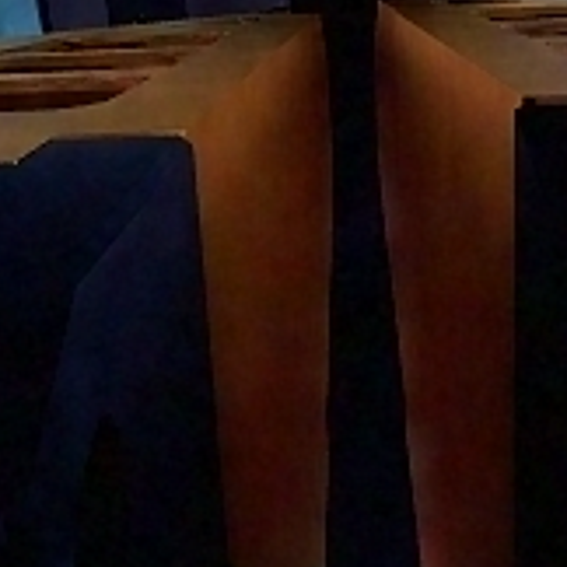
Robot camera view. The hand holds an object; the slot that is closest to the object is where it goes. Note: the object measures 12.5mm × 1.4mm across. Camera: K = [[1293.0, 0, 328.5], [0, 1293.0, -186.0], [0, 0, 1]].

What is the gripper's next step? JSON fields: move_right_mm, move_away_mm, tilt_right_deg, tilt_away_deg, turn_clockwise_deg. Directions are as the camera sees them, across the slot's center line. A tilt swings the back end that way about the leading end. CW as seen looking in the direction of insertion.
{"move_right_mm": 0.5, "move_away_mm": -4.9, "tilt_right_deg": 0, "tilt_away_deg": 5, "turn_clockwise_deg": 14}
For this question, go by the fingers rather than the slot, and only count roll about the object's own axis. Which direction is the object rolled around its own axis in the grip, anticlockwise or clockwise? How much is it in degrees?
anticlockwise, 14.0 degrees
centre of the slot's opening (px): (383, 319)
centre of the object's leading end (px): (378, 243)
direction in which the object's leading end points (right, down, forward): [0.03, 0.56, 0.83]
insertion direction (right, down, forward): [0.04, 0.62, 0.78]
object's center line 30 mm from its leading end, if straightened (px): (374, 127)
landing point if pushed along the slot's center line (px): (378, 277)
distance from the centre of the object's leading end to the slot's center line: 5 mm
